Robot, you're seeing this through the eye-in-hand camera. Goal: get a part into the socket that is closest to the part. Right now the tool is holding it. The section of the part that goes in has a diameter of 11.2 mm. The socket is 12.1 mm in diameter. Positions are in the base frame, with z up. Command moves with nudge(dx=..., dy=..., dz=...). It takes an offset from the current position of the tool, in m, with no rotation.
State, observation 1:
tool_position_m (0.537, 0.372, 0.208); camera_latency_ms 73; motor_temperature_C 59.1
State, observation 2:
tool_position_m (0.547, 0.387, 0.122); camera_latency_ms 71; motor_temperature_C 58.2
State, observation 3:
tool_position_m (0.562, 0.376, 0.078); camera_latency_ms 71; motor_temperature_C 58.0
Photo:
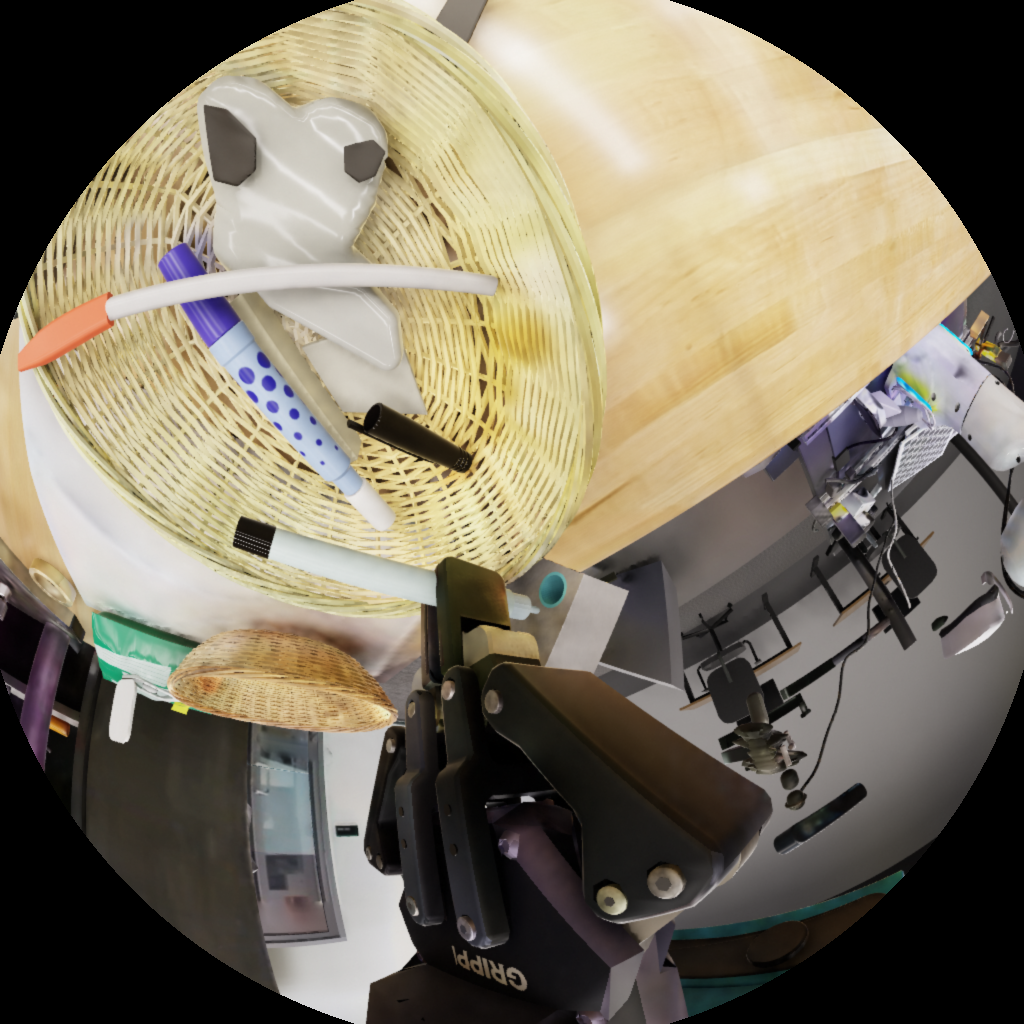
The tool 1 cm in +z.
nudge(dx=0.000, dy=0.000, dz=0.010)

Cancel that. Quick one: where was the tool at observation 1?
(0.537, 0.372, 0.208)
